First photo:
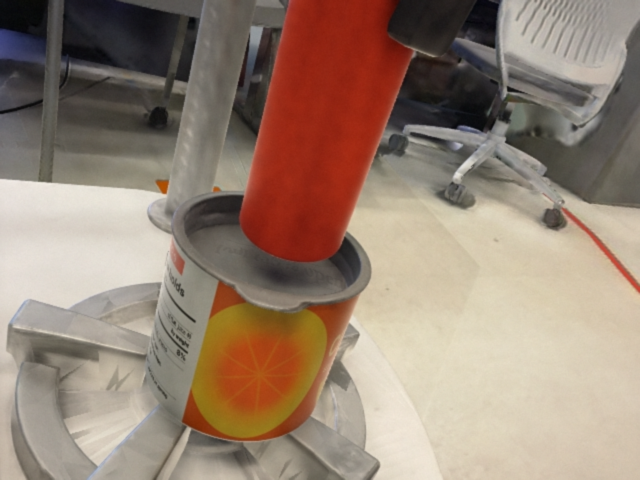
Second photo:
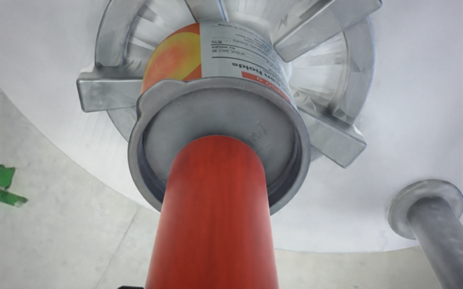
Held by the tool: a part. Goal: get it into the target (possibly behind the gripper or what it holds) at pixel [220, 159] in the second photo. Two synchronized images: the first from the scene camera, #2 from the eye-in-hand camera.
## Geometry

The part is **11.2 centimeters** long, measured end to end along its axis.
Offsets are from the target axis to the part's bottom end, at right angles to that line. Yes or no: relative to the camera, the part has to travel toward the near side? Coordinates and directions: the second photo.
Yes
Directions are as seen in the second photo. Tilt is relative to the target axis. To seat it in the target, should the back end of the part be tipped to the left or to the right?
right
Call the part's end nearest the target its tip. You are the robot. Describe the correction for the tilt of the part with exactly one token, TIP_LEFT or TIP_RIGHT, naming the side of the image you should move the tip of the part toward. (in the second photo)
TIP_LEFT
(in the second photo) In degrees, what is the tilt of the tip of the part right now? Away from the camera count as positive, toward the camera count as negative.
+7°
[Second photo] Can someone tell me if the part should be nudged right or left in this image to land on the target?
It should be nudged right.
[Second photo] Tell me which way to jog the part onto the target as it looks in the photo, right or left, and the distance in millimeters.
Right, 1.2 millimeters
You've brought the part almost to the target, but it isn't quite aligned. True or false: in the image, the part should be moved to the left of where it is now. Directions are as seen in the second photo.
False
